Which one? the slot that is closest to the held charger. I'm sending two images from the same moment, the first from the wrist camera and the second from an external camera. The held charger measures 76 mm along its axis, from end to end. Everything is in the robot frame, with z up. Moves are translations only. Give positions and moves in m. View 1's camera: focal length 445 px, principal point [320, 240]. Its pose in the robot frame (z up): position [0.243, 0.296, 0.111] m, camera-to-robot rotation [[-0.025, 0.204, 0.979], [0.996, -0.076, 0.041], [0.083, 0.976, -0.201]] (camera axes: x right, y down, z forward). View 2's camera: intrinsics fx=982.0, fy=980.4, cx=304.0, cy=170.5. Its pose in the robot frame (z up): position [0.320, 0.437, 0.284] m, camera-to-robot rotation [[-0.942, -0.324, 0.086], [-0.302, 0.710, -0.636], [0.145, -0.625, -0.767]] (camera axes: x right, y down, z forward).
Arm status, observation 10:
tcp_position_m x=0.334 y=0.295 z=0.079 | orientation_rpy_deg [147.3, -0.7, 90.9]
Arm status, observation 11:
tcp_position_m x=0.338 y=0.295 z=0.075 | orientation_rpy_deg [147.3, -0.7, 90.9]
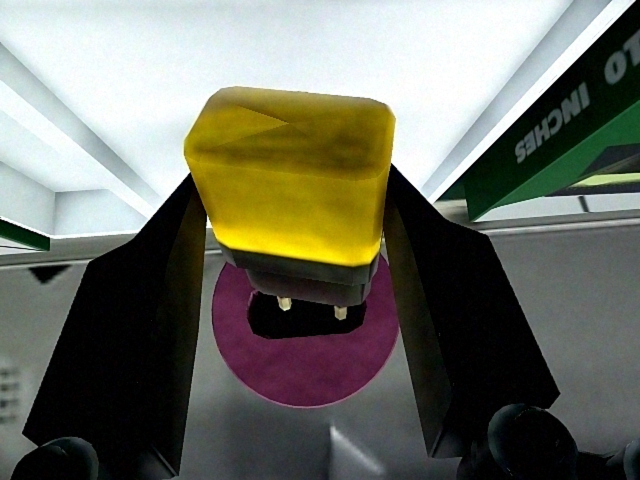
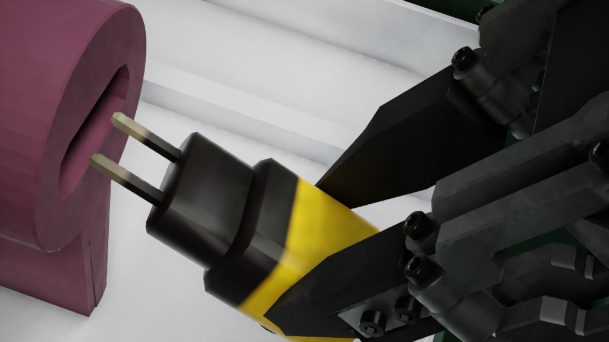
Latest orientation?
[147.3, -0.7, 90.9]
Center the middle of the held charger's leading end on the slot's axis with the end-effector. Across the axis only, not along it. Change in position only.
x=0.000 y=-0.002 z=-0.001
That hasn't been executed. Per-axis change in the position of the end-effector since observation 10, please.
x=0.004 y=0.000 z=-0.004
